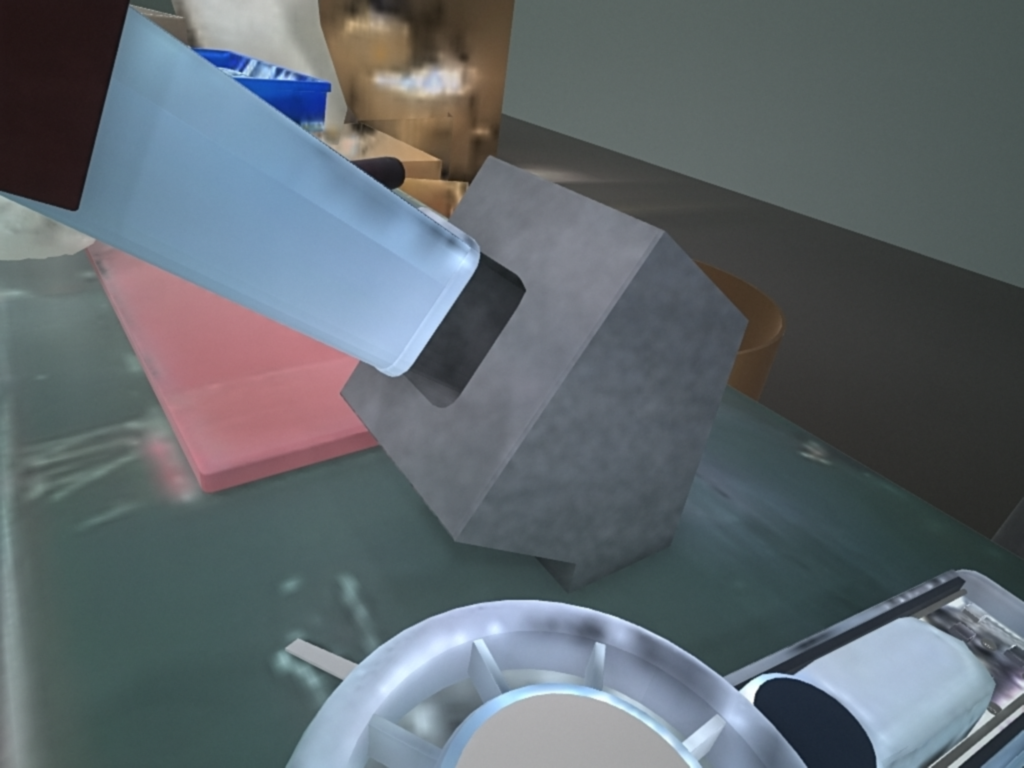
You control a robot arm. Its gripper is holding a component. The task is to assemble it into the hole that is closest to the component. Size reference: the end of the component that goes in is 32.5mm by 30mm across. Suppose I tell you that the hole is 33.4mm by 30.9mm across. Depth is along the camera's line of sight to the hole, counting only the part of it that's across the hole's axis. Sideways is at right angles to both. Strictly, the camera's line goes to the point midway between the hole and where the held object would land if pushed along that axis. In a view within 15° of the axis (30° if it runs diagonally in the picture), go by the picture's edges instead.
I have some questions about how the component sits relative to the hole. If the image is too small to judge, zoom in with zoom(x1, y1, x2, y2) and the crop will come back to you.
zoom(50, 0, 640, 590)
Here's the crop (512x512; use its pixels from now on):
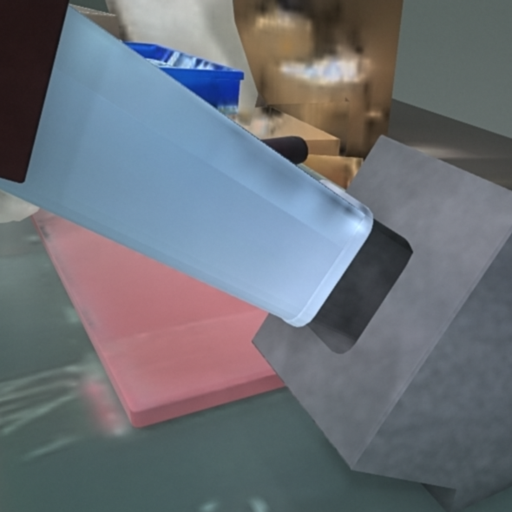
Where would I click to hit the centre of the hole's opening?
(348, 279)
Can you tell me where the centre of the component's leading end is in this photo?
(316, 254)
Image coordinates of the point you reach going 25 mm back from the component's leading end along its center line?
(228, 202)
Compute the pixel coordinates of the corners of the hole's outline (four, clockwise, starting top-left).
(353, 205), (418, 247), (342, 362), (289, 306)
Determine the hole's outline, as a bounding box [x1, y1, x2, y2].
[289, 205, 418, 362]
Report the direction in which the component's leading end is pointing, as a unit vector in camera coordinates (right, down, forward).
[0.65, 0.35, 0.67]
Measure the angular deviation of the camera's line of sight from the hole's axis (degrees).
51
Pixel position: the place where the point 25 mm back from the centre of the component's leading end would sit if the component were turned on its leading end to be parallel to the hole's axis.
(230, 206)
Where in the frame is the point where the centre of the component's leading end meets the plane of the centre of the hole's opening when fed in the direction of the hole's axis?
(348, 271)
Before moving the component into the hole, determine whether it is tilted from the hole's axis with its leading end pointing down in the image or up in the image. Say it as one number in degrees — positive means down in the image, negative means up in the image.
1
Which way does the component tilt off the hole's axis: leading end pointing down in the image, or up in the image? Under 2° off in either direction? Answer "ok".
ok
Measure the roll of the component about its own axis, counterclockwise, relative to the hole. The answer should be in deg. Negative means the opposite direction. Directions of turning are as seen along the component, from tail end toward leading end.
-1
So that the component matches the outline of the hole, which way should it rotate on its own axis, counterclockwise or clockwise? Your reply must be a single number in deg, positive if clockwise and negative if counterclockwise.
-1
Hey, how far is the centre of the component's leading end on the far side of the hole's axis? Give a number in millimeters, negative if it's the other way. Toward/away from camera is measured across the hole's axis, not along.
1.5
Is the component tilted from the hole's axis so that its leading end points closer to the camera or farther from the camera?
Closer
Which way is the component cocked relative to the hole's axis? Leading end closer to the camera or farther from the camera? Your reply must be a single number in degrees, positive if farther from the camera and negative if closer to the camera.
-4
